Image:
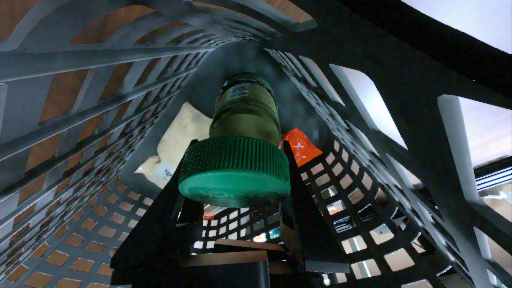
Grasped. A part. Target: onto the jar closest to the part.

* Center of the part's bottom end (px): [237, 165]
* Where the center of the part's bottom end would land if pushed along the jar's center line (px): [241, 137]
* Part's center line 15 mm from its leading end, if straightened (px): [235, 183]
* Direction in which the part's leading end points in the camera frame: [0.01, -0.82, 0.57]
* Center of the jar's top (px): [244, 145]
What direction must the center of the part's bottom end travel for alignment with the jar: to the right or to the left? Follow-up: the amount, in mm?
3.7 mm right
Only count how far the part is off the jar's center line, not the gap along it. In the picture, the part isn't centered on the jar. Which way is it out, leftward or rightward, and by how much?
Leftward, 3.7 mm
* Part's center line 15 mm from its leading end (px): [236, 187]
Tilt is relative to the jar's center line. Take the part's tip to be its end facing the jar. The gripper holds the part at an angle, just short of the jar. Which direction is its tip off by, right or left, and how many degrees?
Left, 2 degrees
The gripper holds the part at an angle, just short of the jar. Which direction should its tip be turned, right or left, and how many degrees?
Right, 2 degrees
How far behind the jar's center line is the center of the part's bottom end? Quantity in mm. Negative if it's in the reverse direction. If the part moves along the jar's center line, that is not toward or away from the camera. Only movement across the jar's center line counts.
-7.3
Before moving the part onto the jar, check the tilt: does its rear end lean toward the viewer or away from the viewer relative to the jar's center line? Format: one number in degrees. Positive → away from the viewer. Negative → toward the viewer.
+17
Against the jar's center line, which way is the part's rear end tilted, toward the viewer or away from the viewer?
Away
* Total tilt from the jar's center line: 17°
